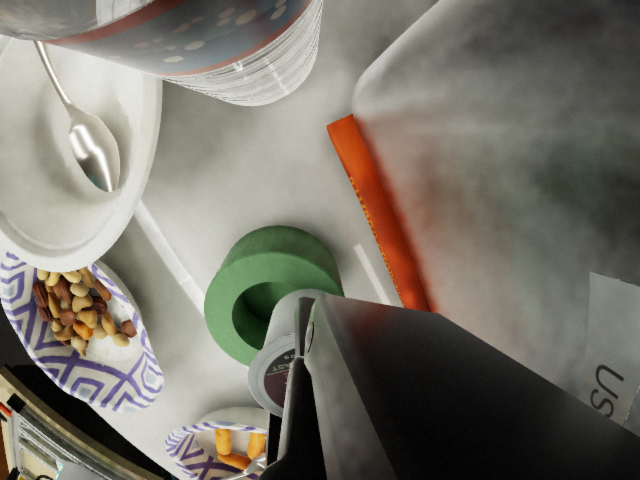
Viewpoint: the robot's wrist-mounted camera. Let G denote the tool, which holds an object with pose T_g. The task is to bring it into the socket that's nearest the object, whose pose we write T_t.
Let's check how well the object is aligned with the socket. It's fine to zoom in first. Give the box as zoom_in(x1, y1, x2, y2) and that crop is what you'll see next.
zoom_in(210, 210, 440, 440)
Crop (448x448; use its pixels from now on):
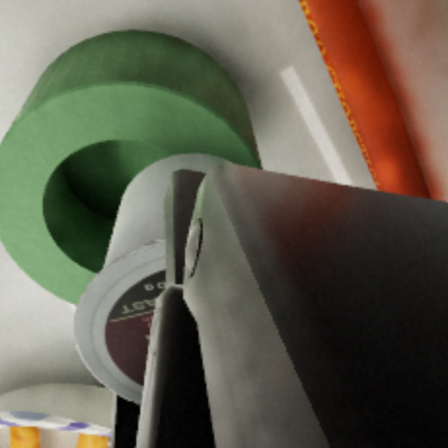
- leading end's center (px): (191,213)
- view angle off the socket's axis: 34.2°
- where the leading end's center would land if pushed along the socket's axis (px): (191,211)

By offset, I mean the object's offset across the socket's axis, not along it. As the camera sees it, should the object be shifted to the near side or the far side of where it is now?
the far side

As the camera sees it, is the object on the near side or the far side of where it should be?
the near side
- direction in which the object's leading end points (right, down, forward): [-0.09, -0.33, 0.94]
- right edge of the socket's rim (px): (210,220)
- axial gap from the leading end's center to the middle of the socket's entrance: 0.8 mm
